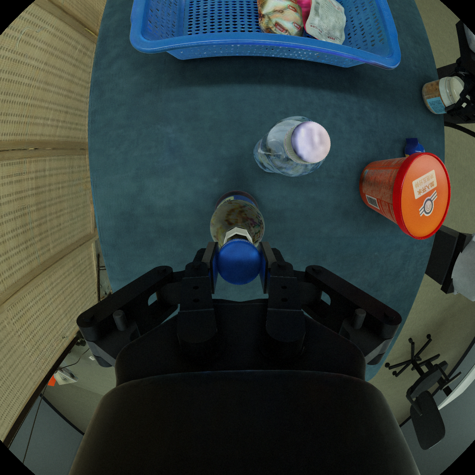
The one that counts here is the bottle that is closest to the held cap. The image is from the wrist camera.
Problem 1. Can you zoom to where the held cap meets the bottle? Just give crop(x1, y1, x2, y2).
crop(200, 220, 300, 320)
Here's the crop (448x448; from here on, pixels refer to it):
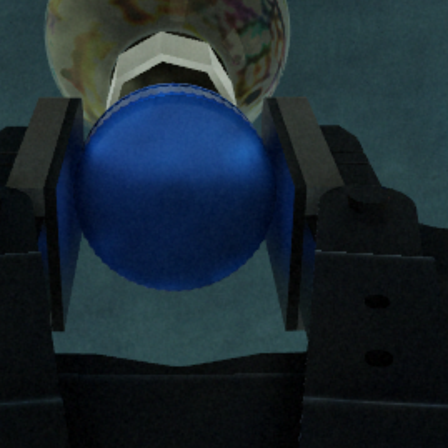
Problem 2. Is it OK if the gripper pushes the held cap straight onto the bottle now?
No. Tilt the held cap's rear end 16.5° further from the camera, pivoting on its leading end. Then guide it straight on.
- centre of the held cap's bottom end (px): (172, 177)
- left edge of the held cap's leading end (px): (78, 180)
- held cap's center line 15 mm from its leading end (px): (175, 191)
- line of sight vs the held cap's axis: 8.3°
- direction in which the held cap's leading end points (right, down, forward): [-0.02, -0.04, 1.00]
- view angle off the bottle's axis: 21.2°
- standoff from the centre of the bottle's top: 27.3 mm
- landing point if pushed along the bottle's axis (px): (170, 116)
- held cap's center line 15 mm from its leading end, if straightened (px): (174, 219)
